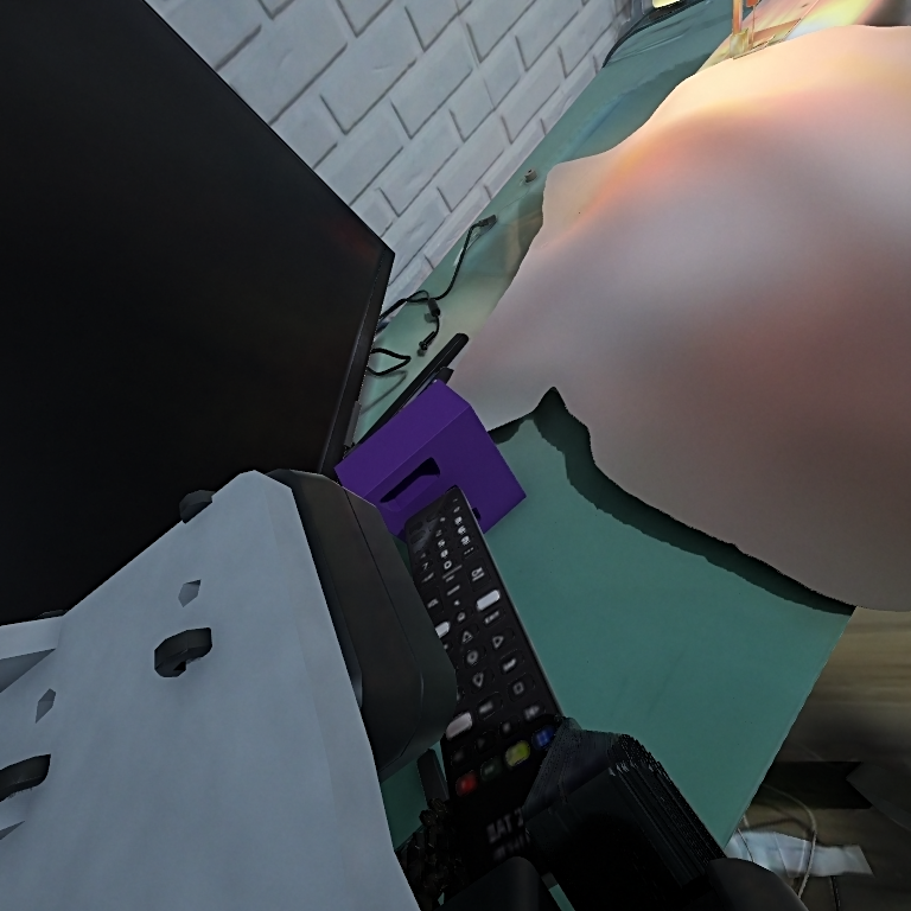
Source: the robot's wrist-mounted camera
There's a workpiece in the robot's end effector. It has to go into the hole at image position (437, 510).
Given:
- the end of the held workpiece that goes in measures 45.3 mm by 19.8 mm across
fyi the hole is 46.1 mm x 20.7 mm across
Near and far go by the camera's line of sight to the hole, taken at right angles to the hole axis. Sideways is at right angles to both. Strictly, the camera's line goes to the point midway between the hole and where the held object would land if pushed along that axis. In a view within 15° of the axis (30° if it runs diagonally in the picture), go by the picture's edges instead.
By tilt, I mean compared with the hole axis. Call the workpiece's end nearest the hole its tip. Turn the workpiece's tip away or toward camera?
toward

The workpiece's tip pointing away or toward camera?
away

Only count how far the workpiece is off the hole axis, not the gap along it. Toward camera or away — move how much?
19 mm away from the camera.

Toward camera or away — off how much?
19 mm toward the camera.

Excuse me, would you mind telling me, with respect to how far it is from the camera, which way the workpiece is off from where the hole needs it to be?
Too near the camera

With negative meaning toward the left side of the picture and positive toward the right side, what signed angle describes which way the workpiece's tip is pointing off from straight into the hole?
+11°
